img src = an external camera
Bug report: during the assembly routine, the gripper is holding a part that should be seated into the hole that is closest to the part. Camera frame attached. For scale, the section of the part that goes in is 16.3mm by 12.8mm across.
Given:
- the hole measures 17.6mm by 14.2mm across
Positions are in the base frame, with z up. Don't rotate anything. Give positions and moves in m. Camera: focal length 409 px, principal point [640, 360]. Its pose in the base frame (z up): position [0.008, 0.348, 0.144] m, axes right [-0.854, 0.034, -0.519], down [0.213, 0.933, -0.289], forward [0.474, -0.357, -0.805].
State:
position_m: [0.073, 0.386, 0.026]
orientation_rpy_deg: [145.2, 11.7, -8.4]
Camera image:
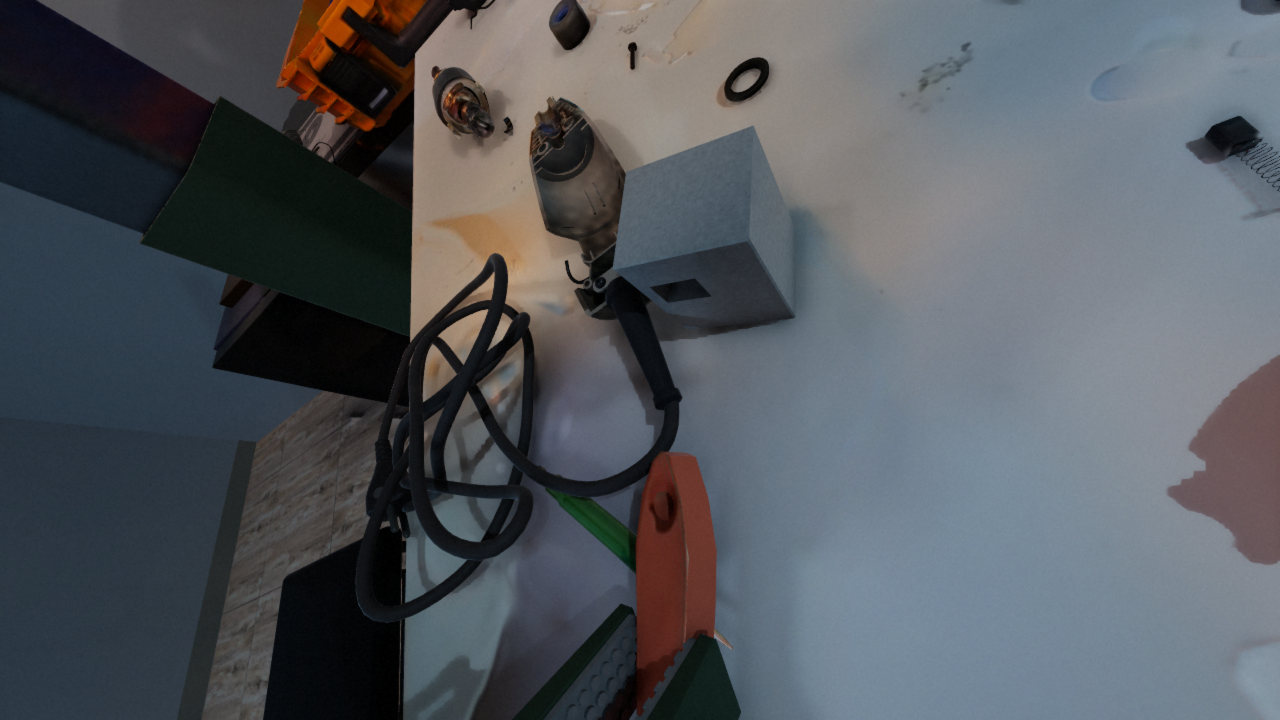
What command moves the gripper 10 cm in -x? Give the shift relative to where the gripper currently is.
[-0.100, 0.000, 0.000]
